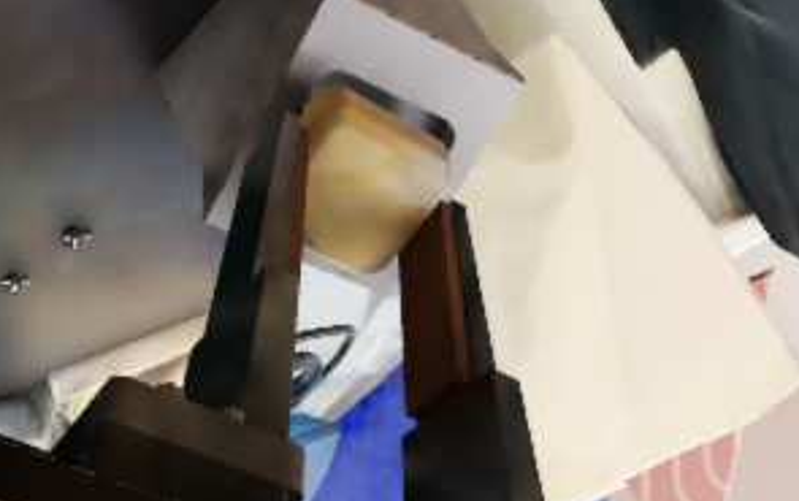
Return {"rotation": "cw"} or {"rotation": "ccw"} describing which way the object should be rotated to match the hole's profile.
{"rotation": "ccw"}

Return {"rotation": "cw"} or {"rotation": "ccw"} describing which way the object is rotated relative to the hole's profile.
{"rotation": "cw"}

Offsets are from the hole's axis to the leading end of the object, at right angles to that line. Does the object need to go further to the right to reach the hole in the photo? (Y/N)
Y

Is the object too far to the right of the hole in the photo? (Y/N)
N

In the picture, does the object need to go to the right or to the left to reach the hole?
It needs to go to the right.
